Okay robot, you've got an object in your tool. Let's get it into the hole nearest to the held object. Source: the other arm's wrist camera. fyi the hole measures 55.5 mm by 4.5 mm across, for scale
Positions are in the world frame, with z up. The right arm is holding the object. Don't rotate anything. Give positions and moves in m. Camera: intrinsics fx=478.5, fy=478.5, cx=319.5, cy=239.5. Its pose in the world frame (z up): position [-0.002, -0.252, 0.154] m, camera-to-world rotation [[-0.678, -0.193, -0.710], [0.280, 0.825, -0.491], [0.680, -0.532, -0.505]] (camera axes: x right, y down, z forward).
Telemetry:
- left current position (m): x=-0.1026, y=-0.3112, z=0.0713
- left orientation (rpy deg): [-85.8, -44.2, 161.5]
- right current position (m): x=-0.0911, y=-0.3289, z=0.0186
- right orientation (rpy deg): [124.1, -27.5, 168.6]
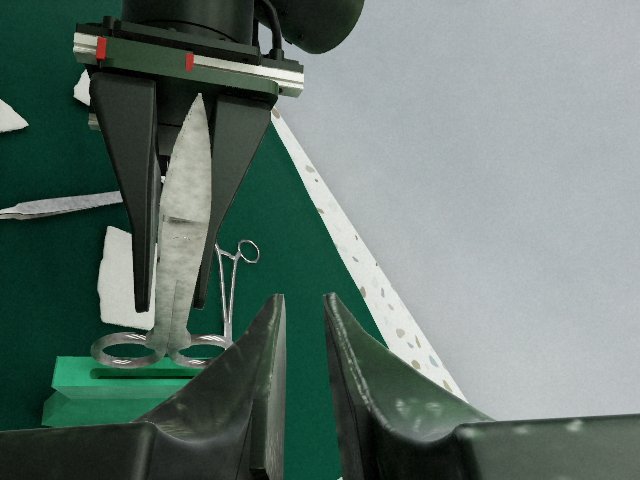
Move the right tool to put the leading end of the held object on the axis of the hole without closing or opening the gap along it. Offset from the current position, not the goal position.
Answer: x=0.0023, y=0.0010, z=-0.0016
